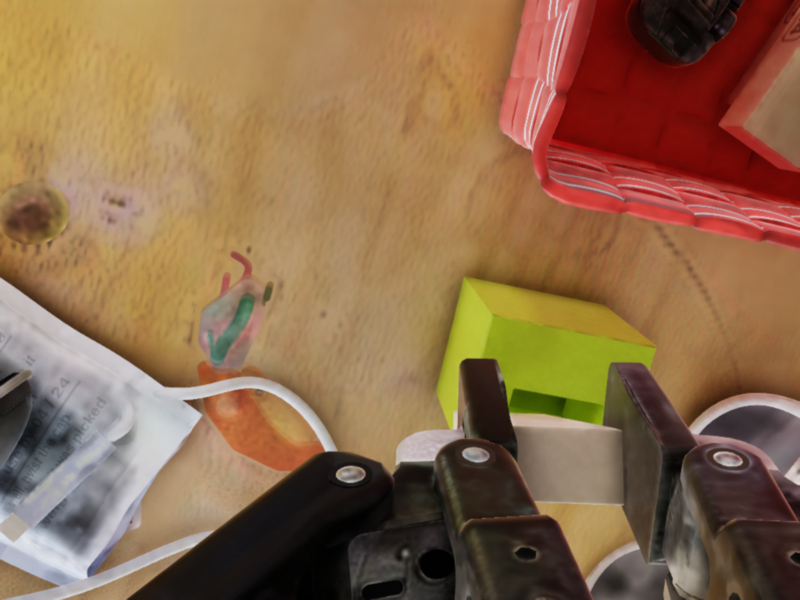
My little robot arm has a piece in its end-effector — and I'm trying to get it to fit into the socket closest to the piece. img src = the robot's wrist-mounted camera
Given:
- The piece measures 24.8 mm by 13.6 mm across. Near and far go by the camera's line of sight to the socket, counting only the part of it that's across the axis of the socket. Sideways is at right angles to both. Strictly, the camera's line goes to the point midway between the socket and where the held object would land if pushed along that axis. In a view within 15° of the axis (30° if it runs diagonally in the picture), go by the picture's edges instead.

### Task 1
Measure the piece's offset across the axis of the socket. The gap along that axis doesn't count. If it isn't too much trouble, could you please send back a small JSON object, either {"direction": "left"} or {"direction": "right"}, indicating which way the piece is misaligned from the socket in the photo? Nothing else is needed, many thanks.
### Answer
{"direction": "left"}
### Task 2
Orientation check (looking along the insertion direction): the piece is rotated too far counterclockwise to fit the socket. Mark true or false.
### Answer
True
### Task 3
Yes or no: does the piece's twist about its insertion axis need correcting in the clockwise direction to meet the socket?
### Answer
Yes
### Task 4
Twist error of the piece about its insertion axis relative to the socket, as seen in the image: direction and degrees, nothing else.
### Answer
counterclockwise 9°
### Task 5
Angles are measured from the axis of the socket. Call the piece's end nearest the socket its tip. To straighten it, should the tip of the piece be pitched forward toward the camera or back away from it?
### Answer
The tip should be pitched forward toward the camera.
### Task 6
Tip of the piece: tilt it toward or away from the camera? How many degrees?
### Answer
Toward, 18°
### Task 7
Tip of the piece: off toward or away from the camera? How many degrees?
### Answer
Away, 18°
